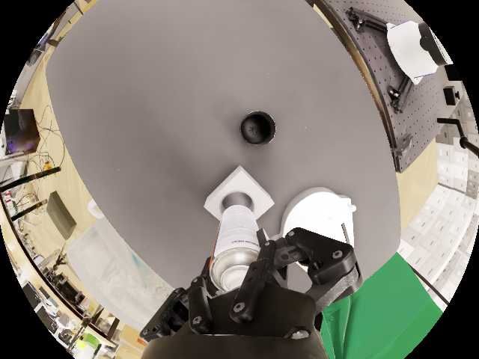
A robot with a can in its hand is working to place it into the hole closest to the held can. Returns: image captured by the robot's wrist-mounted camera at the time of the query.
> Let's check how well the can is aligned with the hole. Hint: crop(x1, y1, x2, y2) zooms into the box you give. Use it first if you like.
crop(160, 169, 350, 359)
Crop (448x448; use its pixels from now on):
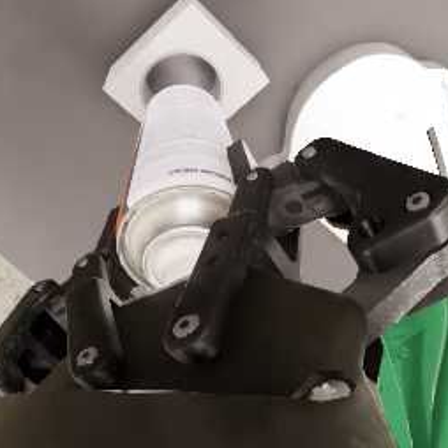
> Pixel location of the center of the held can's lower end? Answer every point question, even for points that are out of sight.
x=183, y=120
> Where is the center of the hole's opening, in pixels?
x=182, y=90
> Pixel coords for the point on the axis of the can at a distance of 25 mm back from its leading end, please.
x=183, y=133
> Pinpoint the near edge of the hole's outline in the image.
x=179, y=53
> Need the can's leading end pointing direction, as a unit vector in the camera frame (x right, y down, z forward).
[-0.02, -0.09, 1.00]
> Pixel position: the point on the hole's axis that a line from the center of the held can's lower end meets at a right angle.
x=182, y=97
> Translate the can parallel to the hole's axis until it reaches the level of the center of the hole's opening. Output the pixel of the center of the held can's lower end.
x=182, y=113
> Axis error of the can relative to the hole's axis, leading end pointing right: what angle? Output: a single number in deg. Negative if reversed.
0
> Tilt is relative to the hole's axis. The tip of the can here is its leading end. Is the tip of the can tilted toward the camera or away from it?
away
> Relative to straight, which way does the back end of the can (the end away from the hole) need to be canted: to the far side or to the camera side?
Far side
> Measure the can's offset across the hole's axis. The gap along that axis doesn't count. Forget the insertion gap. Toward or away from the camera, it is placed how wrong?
Too far away from the camera
